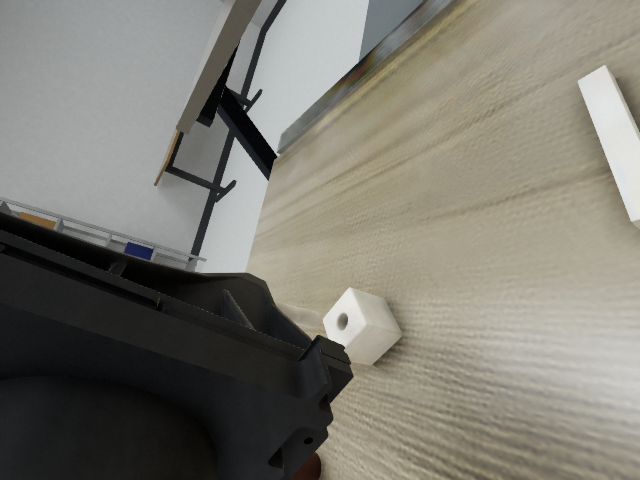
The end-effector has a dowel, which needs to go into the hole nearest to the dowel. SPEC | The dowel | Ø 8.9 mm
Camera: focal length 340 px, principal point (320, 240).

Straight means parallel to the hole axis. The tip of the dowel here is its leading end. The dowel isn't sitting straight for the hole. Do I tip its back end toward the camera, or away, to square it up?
Away
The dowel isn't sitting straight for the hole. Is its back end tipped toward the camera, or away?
Toward
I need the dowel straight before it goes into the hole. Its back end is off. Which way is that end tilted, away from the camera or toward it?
Toward the camera.
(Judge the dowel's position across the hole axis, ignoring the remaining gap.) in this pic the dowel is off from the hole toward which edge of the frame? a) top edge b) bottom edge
b
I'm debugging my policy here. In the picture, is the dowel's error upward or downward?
Downward
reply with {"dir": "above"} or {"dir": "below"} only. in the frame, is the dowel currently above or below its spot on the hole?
{"dir": "below"}
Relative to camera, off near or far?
Far
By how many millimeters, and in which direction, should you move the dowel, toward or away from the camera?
2.6 mm toward the camera
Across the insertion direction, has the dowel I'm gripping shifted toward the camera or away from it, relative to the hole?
It has shifted away from the camera.
